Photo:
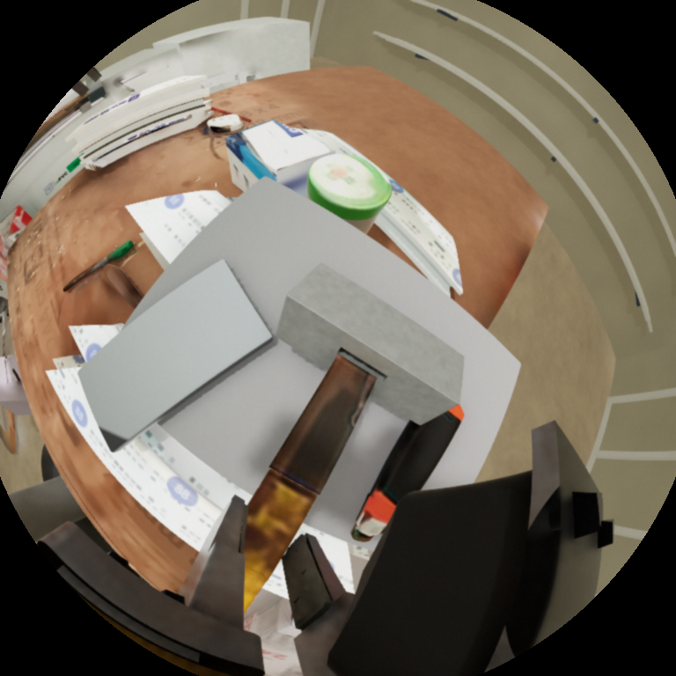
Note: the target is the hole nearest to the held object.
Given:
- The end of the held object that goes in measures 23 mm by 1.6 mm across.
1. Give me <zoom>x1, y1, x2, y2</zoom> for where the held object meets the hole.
<zoom>230, 310, 410, 490</zoom>
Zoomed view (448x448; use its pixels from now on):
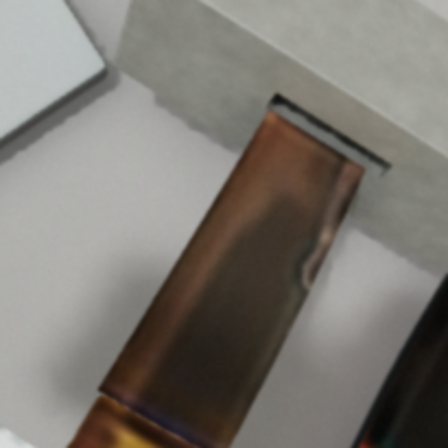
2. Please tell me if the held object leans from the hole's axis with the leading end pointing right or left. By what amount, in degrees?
1 degree right
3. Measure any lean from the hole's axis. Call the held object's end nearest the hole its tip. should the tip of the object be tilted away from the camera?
yes
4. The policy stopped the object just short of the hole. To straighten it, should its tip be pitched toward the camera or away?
Its tip should be pitched away from the camera.
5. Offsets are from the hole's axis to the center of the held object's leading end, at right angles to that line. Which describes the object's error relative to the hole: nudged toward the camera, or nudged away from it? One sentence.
It's nudged away from the camera.
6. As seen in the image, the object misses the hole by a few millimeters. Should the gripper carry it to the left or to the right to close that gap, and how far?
To the right, 2 mm
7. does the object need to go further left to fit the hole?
no
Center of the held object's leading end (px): (317,140)
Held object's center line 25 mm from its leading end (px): (263,242)
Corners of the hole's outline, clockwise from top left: (275,91), (393,165), (378,179), (264,108)
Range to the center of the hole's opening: 12.5 cm
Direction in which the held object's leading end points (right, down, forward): [0.43, -0.67, 0.60]
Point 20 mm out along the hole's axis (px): (290,214)
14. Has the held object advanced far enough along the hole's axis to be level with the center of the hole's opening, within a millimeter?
Yes
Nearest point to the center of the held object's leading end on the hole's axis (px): (327,139)
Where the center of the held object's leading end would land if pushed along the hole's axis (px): (318,137)
